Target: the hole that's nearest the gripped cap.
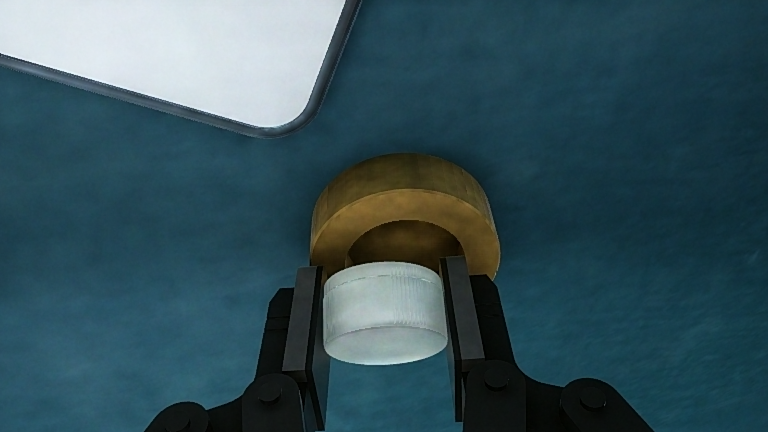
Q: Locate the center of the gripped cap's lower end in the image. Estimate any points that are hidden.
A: (382,286)
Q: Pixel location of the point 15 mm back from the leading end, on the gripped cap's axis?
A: (385,341)
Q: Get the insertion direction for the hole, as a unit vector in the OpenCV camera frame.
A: [-0.04, -0.64, 0.76]
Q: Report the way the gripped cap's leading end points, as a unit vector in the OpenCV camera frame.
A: [-0.05, -0.87, 0.48]
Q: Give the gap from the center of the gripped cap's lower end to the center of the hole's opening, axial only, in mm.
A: 7.5 mm
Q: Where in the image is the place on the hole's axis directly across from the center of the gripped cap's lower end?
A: (407,285)
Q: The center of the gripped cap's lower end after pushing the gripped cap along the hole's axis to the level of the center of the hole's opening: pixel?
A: (381,265)
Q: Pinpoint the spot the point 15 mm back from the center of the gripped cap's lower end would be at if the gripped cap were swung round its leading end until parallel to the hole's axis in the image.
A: (385,330)
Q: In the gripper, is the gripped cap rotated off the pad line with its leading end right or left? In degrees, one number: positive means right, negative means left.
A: -0.5
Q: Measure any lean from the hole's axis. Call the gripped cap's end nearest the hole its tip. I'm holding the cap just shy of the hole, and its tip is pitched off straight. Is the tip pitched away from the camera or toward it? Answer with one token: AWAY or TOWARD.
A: TOWARD
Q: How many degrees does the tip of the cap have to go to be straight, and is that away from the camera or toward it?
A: 21.0°, away from the camera
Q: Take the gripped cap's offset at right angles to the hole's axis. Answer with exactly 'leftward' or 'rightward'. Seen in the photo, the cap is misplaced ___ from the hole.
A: leftward
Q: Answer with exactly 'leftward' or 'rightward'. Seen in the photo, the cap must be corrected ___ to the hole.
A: rightward
